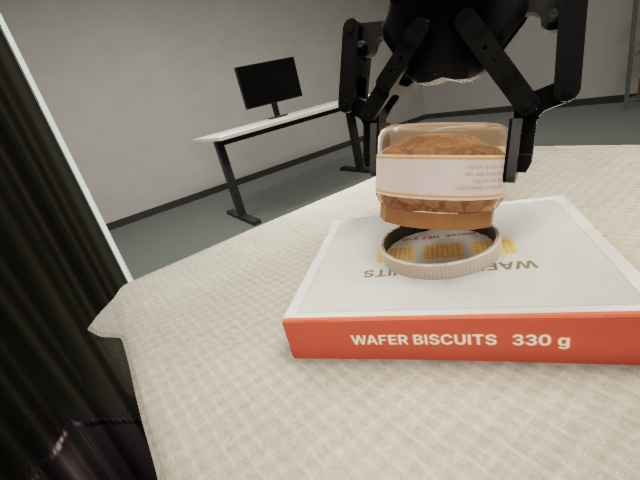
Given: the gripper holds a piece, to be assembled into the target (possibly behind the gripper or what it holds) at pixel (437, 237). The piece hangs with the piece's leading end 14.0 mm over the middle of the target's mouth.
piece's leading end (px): [434, 219]
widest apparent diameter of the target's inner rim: 113 px
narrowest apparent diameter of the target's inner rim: 46 px
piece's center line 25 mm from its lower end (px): [437, 183]
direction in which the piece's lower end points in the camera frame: [0.00, 0.97, 0.24]
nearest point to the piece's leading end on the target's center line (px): [435, 219]
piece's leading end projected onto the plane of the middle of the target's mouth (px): [436, 237]
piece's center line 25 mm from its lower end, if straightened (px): [430, 185]
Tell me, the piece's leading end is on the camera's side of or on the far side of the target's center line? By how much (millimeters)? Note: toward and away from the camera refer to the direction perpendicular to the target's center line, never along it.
1 mm to the far side
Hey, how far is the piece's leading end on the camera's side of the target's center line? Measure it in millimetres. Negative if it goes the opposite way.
-1
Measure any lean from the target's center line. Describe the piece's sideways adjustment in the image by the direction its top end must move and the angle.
Left, 10°
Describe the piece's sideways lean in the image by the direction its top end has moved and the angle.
Right, 10°
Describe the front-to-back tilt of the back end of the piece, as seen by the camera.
Leaning away from the camera
